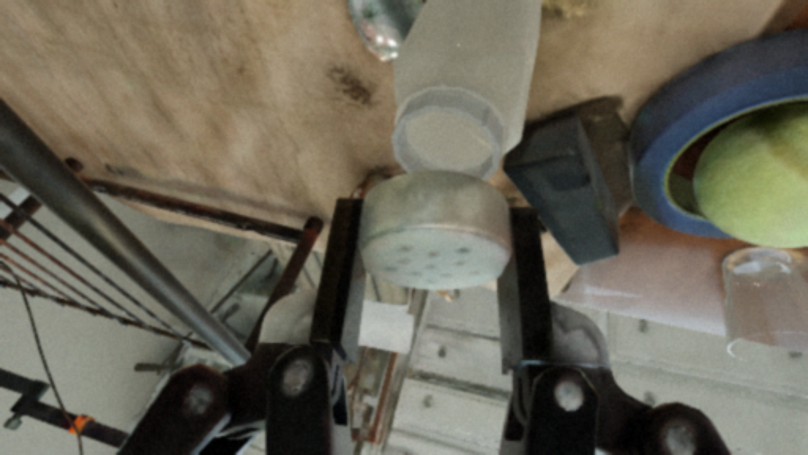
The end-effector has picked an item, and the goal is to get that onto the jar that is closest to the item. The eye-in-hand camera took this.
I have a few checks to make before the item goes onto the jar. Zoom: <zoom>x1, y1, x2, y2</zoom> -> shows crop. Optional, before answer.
<zoom>270, 70, 560, 360</zoom>
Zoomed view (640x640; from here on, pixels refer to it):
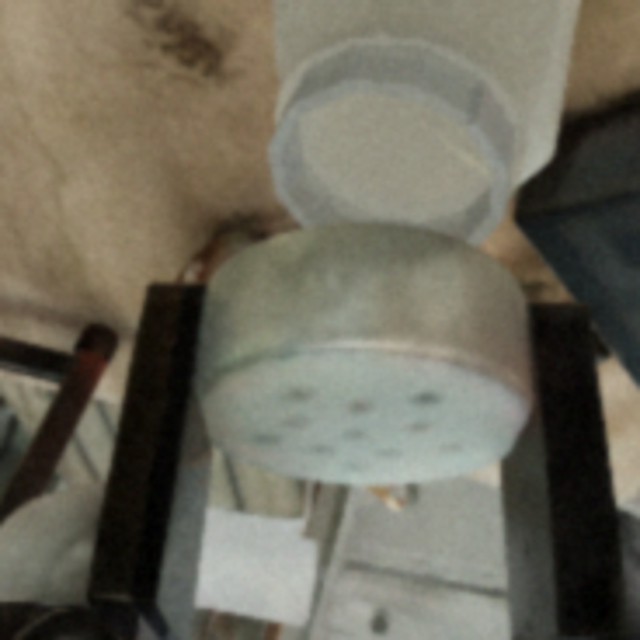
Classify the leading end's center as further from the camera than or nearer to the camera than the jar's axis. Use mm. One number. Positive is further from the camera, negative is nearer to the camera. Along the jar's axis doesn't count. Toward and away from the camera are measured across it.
-0.7
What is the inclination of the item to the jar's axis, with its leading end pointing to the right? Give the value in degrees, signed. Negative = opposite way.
-13
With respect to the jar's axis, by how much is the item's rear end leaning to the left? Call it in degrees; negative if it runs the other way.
-13
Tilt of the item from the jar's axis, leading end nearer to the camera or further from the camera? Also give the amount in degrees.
4° nearer
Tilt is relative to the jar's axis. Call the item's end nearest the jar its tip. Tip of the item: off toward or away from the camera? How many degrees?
Toward, 4°
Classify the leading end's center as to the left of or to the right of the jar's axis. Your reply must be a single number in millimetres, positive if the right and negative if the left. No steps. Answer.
2.2
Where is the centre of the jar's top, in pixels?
(384, 184)
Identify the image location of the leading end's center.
(360, 316)
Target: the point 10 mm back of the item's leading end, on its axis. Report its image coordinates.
(359, 386)
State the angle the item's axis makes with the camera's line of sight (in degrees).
58
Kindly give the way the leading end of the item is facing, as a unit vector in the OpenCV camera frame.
[0.06, -0.86, 0.50]
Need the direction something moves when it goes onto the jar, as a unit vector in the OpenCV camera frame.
[0.27, -0.78, 0.56]
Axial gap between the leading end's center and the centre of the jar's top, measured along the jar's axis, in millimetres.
24.7 mm
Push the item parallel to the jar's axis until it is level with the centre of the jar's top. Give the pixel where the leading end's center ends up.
(400, 185)
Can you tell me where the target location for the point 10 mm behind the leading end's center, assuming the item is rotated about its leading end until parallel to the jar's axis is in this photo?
(341, 379)
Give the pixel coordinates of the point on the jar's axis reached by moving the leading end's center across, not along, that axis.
(342, 314)
